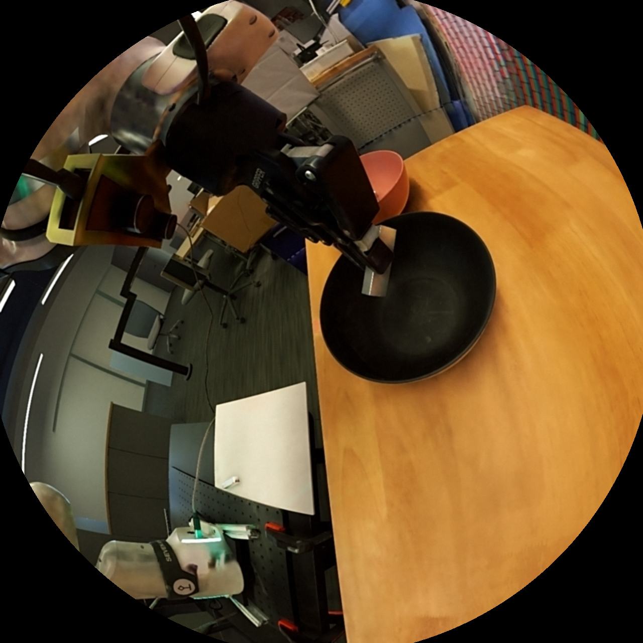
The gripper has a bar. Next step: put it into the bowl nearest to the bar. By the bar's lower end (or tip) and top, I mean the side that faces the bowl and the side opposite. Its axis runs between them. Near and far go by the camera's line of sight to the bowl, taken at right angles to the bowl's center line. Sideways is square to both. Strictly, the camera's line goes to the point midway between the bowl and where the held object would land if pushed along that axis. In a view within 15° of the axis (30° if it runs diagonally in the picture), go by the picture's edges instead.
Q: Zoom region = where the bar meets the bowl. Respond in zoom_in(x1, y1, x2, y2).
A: zoom_in(210, 90, 580, 460)
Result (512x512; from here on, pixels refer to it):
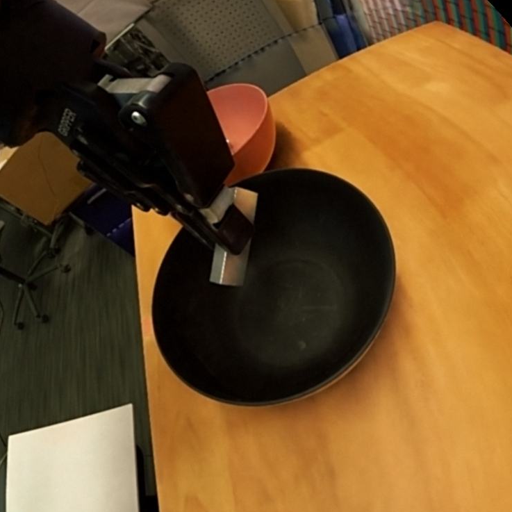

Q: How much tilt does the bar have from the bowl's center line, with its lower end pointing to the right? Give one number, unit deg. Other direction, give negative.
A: 31

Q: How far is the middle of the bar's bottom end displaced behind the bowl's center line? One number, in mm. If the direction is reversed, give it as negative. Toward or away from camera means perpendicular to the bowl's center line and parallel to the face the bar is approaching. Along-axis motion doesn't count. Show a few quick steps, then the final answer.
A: Lower end at (245, 239), bowl at (256, 266)
Gap along the axis ≈ 13.9 mm
Pushed straight in, it lands at (254, 251)
Its miss has a component of 13.6 px away from the viewer
Scale that way ≈ 1.21 px/mm
Offset = 13.6 / 1.21 = 11.2 mm
Final answer: 11.2
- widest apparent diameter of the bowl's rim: 256 px
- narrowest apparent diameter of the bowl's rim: 212 px
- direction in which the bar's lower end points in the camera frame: [0.93, 0.06, 0.36]
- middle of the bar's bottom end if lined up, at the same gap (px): (247, 255)
